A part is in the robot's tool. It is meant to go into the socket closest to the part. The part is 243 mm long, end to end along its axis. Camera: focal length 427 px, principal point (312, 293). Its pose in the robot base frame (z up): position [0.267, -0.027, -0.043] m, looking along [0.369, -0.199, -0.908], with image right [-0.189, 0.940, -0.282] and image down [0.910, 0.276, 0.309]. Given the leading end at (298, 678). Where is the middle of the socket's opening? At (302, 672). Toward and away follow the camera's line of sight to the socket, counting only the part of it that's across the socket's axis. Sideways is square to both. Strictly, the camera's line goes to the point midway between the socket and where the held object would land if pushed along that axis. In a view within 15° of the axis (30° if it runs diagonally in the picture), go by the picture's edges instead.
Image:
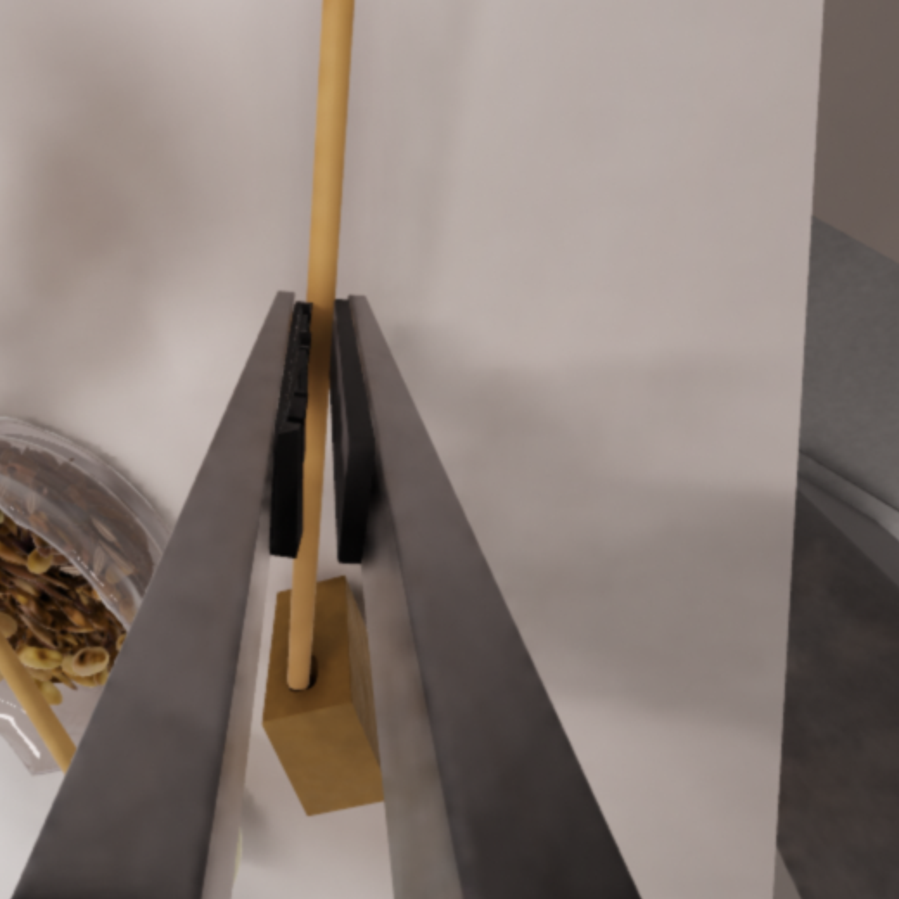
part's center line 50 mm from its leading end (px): (305, 565)
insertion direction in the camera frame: [0.32, 0.92, 0.21]
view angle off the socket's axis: 40.1°
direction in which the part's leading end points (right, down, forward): [-0.05, 0.94, 0.34]
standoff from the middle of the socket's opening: 2.0 mm
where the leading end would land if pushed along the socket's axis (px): (300, 682)
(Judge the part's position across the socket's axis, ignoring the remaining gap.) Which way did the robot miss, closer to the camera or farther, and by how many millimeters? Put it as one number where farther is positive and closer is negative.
-2.1 mm
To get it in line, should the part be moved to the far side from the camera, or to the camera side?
To the far side from the camera, 2.1 mm.
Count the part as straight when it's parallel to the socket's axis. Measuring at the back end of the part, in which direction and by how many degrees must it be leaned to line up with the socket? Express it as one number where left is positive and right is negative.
+16.2°
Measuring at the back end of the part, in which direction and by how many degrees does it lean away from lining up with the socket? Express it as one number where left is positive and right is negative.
-16.2°
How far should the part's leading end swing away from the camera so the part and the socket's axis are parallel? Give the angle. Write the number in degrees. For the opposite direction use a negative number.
-16.1
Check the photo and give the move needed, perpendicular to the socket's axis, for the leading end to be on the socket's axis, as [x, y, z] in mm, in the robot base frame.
[0.1, -0.1, -2.8]
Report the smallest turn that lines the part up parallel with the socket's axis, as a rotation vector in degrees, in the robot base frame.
[0, 0, 23]
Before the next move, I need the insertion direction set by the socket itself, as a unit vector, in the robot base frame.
[0.86, 0.52, 0.00]
